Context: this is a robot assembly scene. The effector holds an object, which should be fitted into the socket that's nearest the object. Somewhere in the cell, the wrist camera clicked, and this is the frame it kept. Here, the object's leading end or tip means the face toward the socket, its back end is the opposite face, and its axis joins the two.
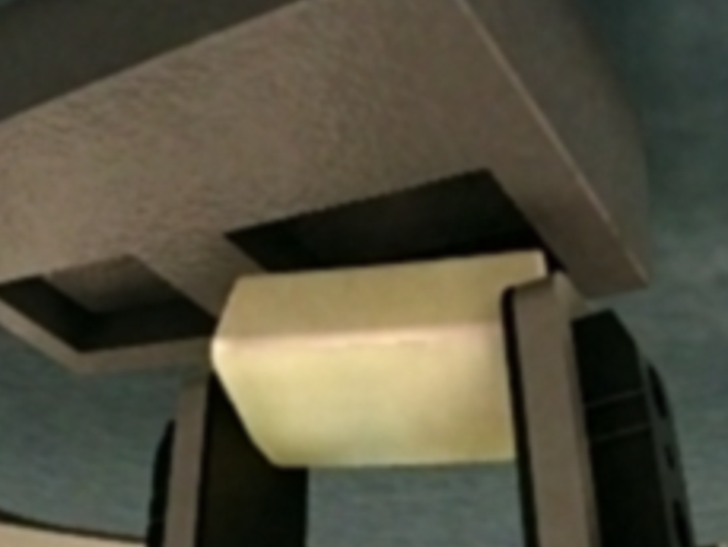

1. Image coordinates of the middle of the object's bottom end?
(405, 324)
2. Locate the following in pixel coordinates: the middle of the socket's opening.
(393, 255)
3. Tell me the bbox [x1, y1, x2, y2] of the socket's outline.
[220, 167, 569, 318]
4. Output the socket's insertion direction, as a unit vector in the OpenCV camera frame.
[0.13, -0.74, 0.66]
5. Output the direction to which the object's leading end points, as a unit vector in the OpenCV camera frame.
[0.15, -0.50, 0.85]
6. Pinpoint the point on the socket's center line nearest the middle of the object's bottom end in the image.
(384, 323)
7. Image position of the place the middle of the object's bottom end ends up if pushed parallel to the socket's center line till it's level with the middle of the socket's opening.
(413, 255)
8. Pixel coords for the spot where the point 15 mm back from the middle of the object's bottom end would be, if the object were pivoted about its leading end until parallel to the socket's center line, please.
(392, 424)
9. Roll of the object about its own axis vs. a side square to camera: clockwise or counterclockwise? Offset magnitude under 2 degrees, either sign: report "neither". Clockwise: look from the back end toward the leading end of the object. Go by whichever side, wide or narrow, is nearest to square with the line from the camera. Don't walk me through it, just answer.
counterclockwise
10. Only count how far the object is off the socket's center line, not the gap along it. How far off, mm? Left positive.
-3 mm
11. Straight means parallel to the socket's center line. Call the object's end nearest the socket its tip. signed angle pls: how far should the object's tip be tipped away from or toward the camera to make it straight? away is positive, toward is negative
-18°
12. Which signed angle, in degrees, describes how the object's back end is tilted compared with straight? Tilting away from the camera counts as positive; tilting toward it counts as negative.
-18°
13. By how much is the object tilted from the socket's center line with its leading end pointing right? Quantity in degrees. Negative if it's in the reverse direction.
2
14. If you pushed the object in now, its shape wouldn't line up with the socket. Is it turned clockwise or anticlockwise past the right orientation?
It's turned clockwise past it.
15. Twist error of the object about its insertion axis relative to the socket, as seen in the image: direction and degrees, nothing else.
clockwise 15°
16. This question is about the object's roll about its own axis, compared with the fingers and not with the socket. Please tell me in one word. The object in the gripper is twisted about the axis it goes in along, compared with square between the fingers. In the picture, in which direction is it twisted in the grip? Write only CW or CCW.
CW
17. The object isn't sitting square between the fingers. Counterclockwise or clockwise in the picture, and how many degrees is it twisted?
Clockwise, 15°
